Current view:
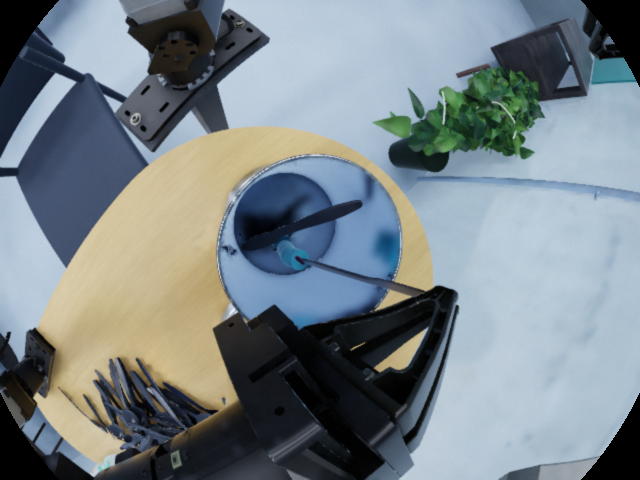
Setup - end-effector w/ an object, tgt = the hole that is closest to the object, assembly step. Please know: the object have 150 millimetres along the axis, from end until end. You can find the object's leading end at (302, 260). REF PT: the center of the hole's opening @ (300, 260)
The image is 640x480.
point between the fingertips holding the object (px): (448, 297)
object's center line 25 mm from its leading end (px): (317, 264)
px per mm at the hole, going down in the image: 1.0
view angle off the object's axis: 32°
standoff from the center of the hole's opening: 0.7 mm
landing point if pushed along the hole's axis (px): (302, 260)
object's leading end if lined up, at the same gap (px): (300, 260)

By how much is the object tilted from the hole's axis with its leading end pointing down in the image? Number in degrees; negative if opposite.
+1

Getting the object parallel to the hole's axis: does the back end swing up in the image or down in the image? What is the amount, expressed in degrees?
1° down

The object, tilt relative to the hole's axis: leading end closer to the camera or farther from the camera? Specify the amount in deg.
1° closer
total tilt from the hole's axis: 1°
